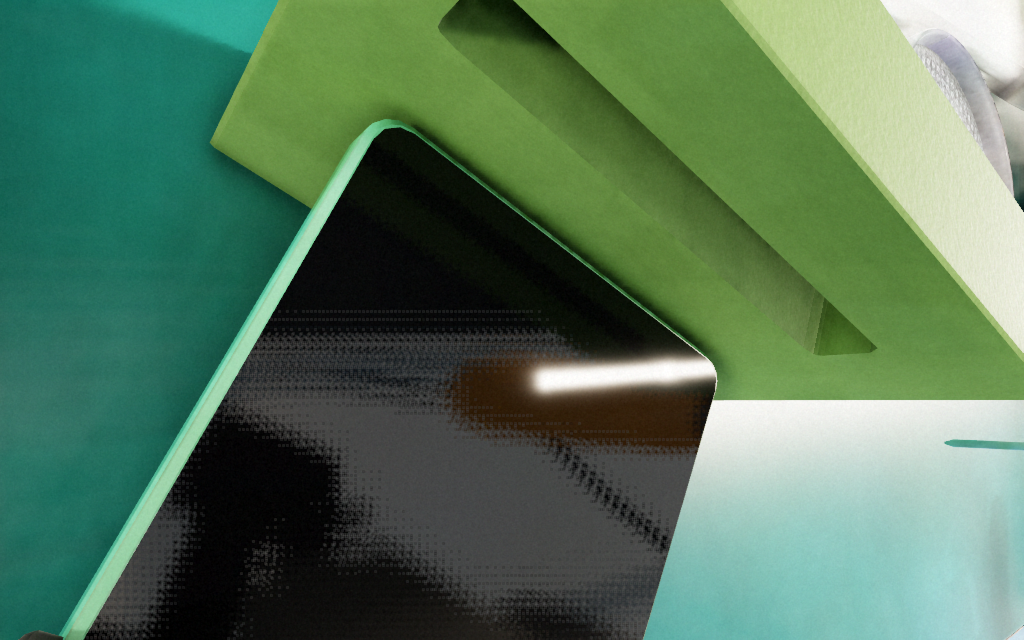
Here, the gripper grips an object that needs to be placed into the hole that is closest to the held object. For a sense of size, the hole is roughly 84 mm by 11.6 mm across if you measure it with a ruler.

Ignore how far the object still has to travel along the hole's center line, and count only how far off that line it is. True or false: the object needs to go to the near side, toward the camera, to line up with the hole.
True

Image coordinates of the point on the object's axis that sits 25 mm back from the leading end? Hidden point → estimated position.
[517, 390]

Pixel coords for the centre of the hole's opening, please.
[693, 216]

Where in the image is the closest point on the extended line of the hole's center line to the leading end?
[690, 226]

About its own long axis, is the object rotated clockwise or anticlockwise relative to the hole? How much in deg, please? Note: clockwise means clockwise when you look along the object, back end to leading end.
0.2° clockwise

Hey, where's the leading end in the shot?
[570, 259]

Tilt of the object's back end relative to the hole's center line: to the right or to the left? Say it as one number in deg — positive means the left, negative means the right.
1.6

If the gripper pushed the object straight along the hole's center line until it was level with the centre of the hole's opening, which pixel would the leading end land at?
[573, 250]

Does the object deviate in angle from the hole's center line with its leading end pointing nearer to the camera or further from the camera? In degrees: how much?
1.3° nearer
